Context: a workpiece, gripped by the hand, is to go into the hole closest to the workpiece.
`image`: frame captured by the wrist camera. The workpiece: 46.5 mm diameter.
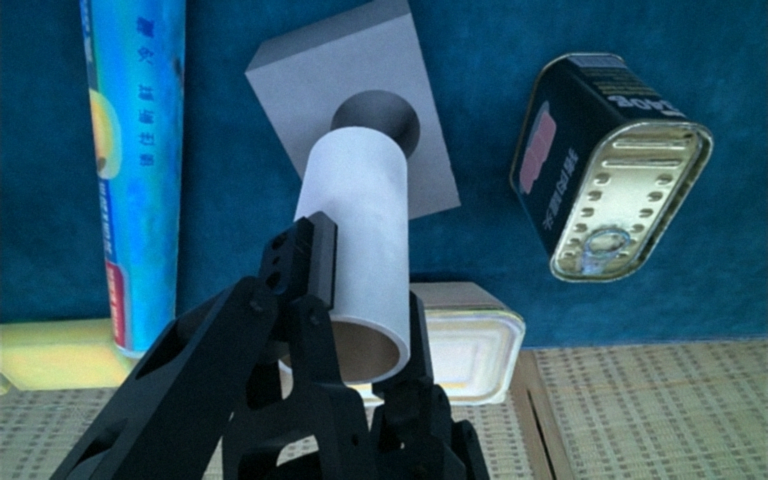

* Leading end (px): (357, 169)
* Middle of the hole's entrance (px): (375, 133)
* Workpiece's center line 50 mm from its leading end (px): (349, 247)
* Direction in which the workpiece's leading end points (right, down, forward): [0.03, -0.73, 0.68]
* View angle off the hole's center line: 26.9 degrees
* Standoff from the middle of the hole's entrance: 33 mm
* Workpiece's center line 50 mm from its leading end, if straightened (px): (356, 237)
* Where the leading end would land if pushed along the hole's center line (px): (358, 136)
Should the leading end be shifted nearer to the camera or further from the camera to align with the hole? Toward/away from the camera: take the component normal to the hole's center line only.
Nearer
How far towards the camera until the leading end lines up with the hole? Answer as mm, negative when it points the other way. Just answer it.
2
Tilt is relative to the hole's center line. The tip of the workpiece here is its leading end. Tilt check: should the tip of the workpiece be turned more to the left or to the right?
left
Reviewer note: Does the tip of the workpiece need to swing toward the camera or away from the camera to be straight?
The tip needs to swing 6.5° away from the camera.
